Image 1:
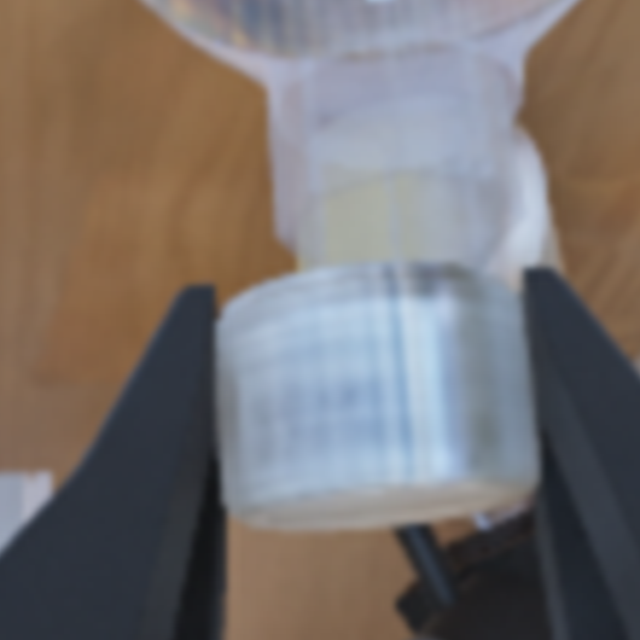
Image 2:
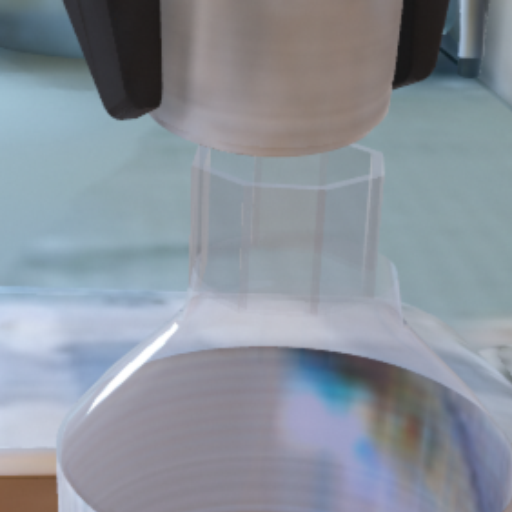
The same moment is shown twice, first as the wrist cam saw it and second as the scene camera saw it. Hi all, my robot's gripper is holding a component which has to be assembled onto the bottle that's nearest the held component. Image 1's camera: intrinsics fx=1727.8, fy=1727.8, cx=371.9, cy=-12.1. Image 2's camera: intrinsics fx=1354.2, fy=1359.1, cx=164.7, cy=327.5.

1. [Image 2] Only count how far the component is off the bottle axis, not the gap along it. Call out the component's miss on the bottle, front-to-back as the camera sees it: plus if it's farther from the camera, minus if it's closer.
-2.1 mm
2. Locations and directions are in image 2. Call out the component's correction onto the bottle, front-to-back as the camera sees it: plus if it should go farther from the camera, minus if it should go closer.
+2.1 mm
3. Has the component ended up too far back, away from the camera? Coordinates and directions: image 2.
No
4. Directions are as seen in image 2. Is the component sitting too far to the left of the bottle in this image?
Yes
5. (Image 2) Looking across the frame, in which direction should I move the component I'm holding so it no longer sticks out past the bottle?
To the right.
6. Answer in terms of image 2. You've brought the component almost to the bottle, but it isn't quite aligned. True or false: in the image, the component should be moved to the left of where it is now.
False
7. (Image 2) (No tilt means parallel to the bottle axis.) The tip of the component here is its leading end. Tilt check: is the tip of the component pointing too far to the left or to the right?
left
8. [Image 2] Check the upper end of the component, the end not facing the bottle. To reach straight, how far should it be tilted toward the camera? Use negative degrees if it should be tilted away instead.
-9°
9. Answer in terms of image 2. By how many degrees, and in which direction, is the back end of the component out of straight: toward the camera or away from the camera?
9°, toward the camera
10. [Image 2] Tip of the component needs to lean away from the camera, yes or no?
No
